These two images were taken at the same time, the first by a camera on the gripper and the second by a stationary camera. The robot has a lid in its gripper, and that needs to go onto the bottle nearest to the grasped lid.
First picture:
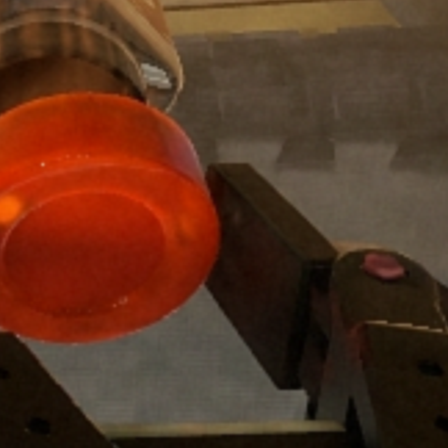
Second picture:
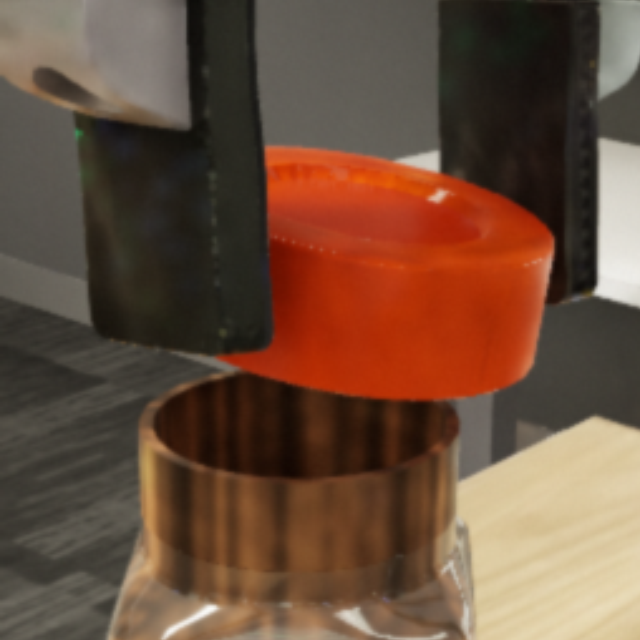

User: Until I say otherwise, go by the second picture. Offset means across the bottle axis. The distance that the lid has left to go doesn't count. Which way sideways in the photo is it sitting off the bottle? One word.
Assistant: right

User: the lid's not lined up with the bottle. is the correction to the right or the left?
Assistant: to the left

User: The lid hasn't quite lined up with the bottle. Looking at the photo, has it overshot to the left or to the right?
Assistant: It has overshot to the right.

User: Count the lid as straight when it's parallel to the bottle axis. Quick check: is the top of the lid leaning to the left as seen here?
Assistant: No.

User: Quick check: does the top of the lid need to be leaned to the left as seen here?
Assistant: Yes.

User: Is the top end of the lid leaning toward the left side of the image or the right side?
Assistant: Right side
